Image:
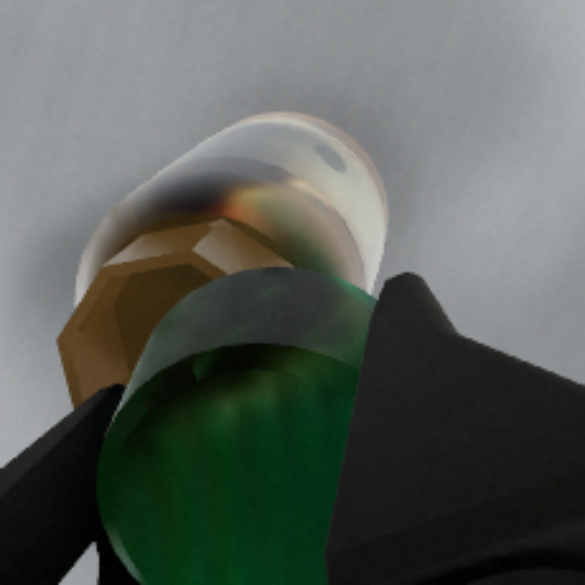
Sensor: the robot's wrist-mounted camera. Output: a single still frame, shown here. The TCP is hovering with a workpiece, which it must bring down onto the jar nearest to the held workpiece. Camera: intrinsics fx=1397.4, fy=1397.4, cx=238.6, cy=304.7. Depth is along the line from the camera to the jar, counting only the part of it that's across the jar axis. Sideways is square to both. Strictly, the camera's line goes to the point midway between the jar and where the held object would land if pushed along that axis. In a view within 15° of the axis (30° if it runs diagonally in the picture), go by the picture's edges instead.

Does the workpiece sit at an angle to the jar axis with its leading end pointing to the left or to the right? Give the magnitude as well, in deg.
5° left
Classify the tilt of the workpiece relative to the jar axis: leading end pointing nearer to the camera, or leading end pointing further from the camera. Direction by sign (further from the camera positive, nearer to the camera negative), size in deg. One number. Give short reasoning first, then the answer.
If it were straight, the workpiece would be seen about 20° from end-on
It's seen about 25° from end-on
Its tail end leans 25 - 20 = 5° further from the camera, so its leading end points nearer to the camera
Final answer: -5
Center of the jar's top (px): (172, 367)
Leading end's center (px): (282, 404)
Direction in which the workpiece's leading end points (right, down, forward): [0.12, -0.35, 0.93]
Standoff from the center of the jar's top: 4.6 mm
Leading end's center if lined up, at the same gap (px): (162, 379)
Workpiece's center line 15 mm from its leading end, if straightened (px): (260, 452)
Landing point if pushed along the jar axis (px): (288, 390)
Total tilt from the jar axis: 7°
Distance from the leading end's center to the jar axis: 13.2 mm
